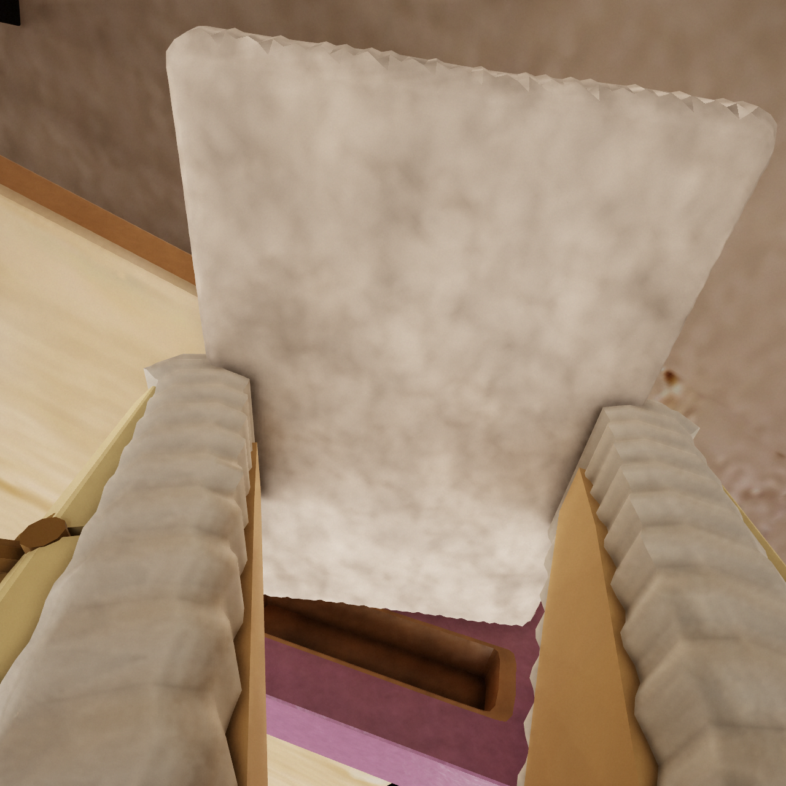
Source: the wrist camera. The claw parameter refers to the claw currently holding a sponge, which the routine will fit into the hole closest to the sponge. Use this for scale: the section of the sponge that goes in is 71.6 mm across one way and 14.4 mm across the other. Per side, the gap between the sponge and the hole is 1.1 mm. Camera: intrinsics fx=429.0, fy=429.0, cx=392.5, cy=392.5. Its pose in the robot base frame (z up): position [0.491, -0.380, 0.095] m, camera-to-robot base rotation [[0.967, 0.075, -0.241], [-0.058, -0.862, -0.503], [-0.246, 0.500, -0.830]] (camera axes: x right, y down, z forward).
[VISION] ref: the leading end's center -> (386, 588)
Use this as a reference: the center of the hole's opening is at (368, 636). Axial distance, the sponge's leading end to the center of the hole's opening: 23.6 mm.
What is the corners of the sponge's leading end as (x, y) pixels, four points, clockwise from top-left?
(259, 550), (515, 580), (526, 629), (241, 597)

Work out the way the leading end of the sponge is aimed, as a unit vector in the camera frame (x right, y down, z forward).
[-0.11, 0.84, 0.54]

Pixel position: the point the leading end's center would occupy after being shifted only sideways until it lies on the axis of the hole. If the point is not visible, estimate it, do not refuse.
(376, 587)

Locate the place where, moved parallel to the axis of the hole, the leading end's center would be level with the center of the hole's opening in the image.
(376, 637)

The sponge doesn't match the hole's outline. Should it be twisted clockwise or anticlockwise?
clockwise

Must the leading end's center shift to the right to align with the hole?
No

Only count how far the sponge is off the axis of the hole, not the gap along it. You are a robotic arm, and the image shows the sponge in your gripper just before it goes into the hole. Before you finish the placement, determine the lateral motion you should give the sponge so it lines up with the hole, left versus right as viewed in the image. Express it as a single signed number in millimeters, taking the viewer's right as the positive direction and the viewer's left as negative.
-2.4 mm

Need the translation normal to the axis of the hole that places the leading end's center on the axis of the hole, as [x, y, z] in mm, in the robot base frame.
[-2.3, 0.4, 0.6]

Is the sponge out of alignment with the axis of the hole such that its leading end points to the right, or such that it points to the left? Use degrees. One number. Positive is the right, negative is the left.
0.6

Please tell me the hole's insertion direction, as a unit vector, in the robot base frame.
[-0.18, -0.98, 0.00]

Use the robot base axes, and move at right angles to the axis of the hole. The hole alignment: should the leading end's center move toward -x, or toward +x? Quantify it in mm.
2.3 mm -x

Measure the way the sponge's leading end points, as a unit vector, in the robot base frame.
[-0.17, -0.99, 0.00]
